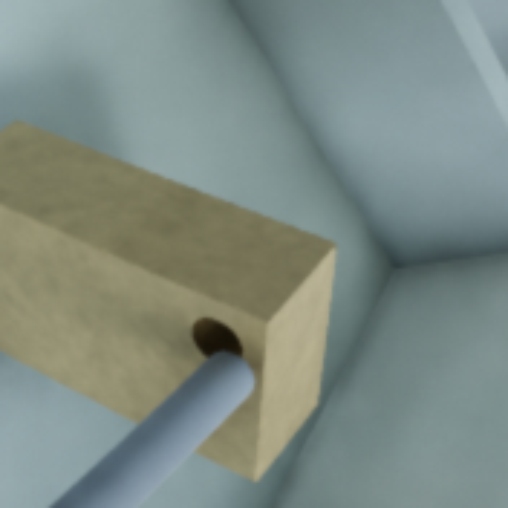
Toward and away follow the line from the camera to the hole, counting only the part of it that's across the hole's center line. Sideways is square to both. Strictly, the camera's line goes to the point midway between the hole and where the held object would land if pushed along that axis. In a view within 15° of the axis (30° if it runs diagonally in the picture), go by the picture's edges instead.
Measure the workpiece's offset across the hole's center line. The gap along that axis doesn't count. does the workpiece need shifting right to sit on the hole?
no

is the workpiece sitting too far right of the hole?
yes

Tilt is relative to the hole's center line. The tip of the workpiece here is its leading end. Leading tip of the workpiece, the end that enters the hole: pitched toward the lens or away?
Toward the lens

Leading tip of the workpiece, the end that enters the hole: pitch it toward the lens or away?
Away

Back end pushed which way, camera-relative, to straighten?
Toward the camera.

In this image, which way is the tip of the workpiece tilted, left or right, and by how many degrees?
Right, 3 degrees

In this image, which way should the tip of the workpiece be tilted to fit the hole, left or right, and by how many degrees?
Left, 3 degrees

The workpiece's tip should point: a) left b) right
a
